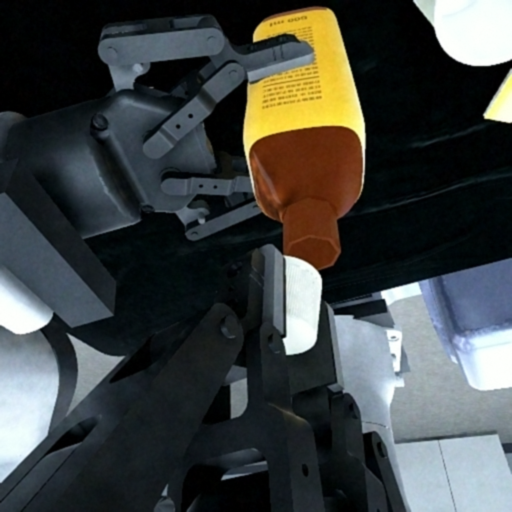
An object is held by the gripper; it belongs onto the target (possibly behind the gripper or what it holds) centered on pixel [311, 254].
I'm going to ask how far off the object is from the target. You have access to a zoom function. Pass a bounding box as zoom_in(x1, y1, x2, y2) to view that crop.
zoom_in(190, 180, 400, 390)
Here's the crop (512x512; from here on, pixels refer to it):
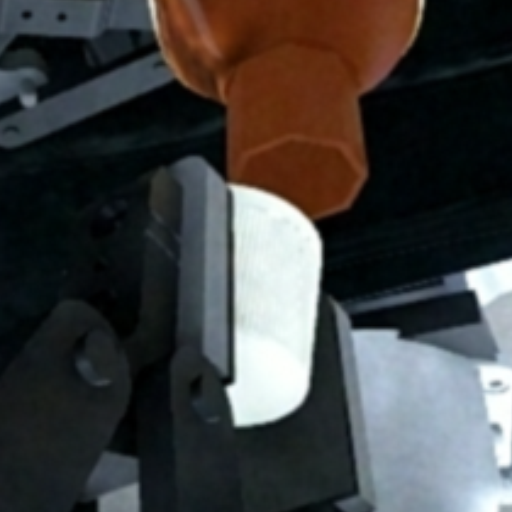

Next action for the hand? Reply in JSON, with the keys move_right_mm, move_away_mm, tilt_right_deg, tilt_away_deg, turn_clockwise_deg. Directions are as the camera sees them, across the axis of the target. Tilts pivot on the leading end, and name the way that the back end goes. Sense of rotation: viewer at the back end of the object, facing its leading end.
{"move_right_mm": 11.1, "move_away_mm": -1.0, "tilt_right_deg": 8, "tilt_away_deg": 1, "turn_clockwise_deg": 0}

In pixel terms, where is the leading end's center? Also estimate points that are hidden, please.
[231, 243]

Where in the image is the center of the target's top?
[296, 181]

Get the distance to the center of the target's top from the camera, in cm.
15.7 cm

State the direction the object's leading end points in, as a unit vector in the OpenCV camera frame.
[0.19, -0.74, 0.64]

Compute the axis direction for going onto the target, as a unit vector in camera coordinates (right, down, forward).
[0.05, -0.76, 0.65]

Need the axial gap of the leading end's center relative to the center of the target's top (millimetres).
11.9
